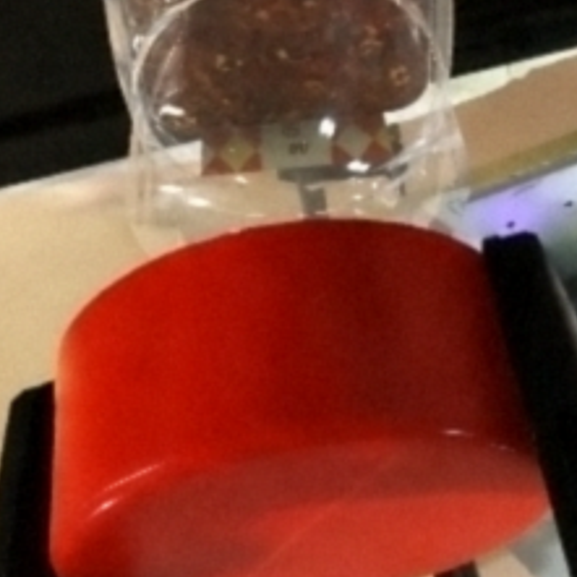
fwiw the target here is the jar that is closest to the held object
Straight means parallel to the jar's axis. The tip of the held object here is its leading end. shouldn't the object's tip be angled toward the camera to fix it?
no
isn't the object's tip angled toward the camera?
yes
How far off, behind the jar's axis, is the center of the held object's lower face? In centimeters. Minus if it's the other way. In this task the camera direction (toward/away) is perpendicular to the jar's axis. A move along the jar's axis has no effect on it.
-0.04
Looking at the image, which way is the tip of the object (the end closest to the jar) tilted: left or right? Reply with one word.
left
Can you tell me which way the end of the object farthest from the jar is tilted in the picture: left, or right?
Right
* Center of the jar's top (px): x=301, y=201
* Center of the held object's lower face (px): x=292, y=347
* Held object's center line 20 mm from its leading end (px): x=315, y=521
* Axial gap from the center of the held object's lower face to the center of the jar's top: 2.45 cm
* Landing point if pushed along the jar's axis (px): x=280, y=201
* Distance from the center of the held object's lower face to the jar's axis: 0.31 cm
